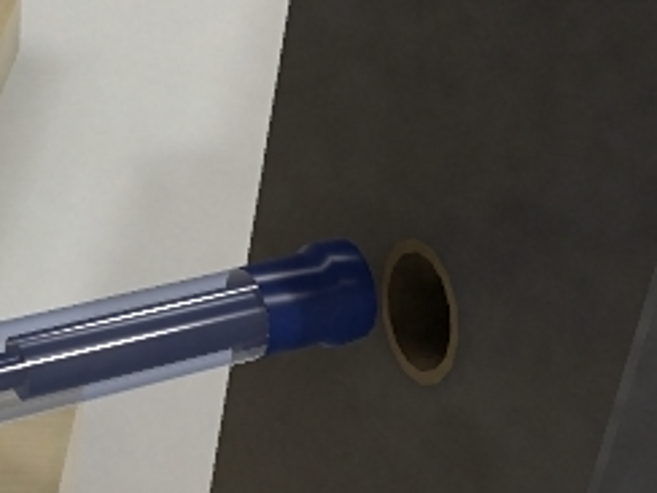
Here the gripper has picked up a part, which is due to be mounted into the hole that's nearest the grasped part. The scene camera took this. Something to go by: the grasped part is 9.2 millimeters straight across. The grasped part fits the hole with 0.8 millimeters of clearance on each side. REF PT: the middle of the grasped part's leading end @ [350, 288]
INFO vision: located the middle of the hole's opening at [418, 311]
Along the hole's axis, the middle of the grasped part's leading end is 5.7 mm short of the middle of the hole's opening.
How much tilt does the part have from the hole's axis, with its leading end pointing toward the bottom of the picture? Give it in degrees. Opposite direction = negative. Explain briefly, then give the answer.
Leading end at [350, 288]
30 mm back along its center line: [16, 368]
If it were straight, that would be at [11, 338]
The difference has a component of 30.6 px toward the bottom of the picture
At about 12.93 px/mm, that's 30.6 / 12.93 = 2.4 mm
Its rear end leans asin(2.4 / 30) = 5° that way, so its leading end points toward the top of the picture
So: -5

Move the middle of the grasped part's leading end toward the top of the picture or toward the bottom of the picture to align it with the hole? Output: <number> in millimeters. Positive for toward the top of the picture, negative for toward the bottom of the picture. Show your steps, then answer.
Leading end at [350, 288], hole at [418, 311]
Gap along the axis ≈ 5.7 mm
Pushed straight in, it lands at [407, 280]
Its miss has a component of 33.1 px toward the top of the picture
Scale that way ≈ 11.46 px/mm
Offset = 33.1 / 11.46 = 2.9 mm
So: -2.9
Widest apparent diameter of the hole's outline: 121 px
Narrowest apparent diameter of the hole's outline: 60 px
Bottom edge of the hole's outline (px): [427, 372]
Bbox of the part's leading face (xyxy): [324, 237, 377, 338]
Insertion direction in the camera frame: [0.84, -0.13, 0.52]
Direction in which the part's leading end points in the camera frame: [0.83, -0.21, 0.52]
